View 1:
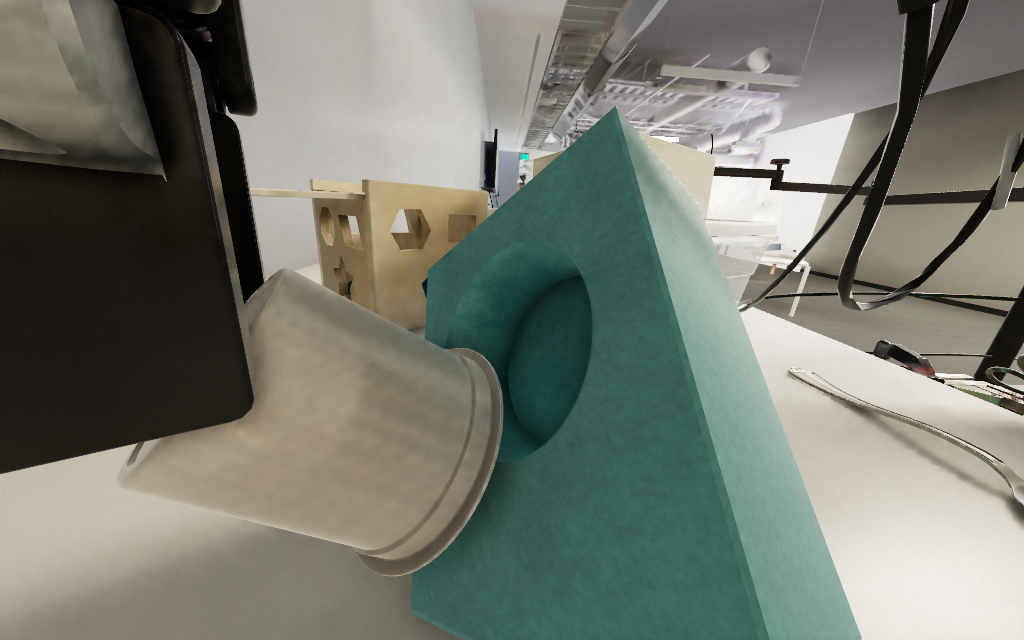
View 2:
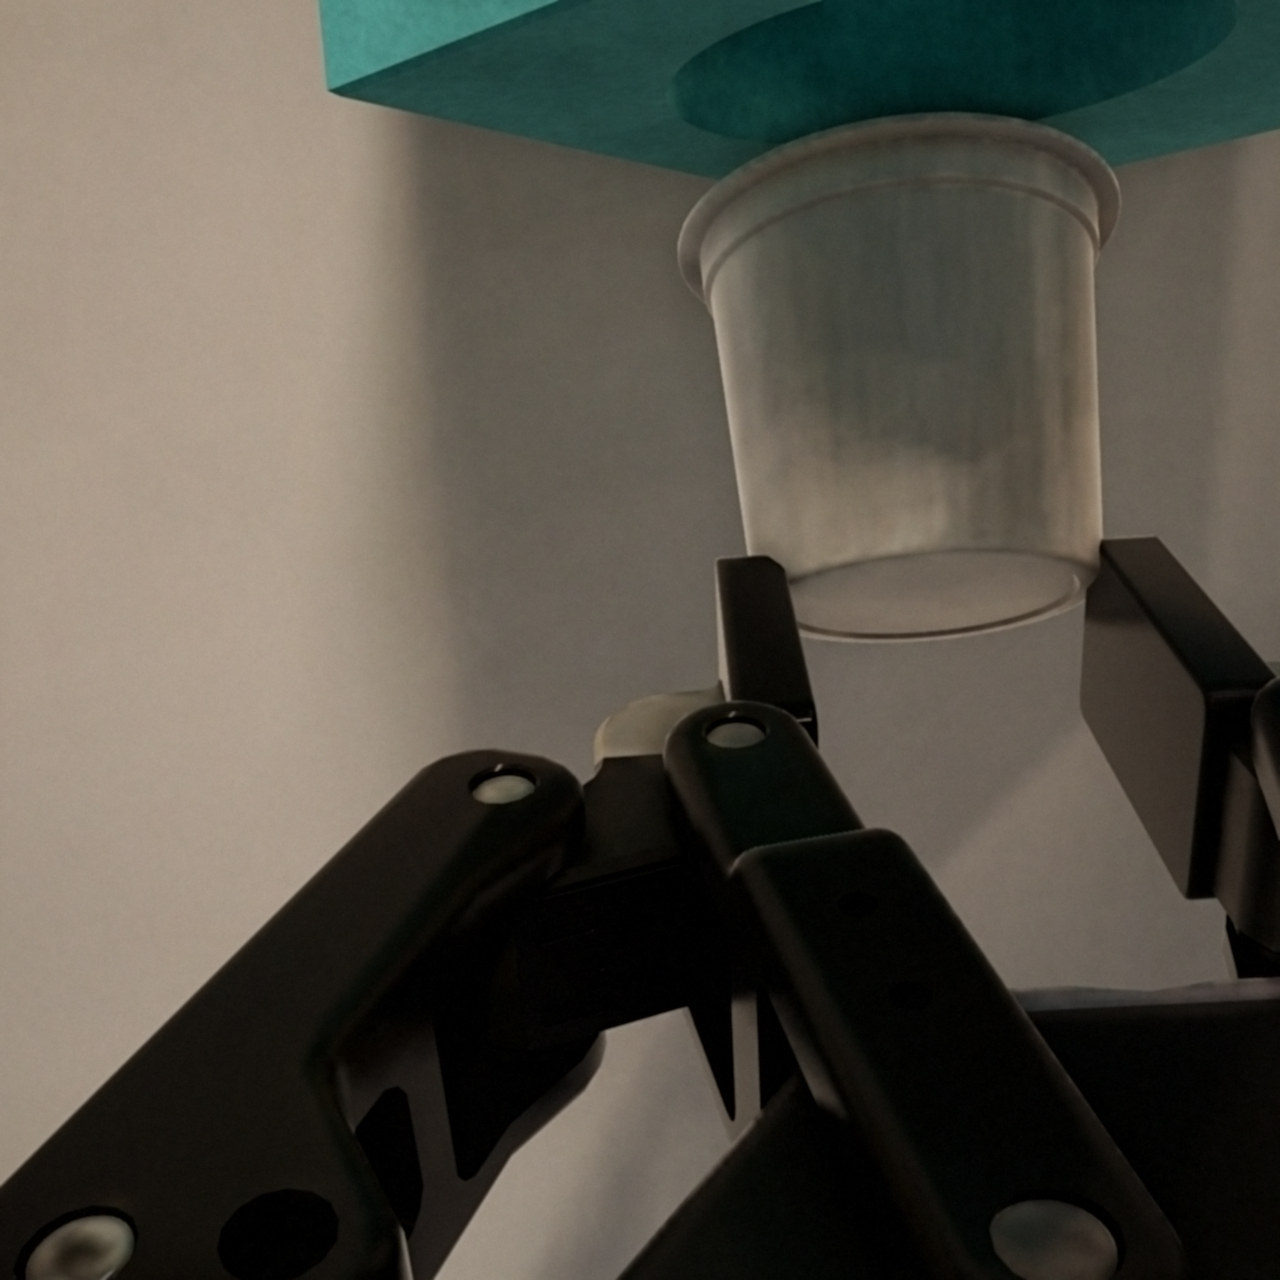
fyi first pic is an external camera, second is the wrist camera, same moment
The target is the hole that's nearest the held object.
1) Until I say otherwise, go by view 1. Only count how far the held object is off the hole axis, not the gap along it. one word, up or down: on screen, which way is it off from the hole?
down
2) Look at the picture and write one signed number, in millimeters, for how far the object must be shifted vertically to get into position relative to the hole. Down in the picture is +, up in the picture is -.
-25.5 mm
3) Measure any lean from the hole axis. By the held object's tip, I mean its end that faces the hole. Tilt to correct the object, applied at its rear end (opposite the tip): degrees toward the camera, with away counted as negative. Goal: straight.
-5°
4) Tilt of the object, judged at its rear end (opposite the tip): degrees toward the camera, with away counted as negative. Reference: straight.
5°
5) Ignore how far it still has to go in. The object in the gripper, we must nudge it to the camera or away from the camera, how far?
To the camera, 12.2 mm.
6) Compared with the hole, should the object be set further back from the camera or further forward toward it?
Further forward
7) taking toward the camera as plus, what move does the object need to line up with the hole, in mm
+12.2 mm
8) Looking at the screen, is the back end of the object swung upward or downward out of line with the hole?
upward
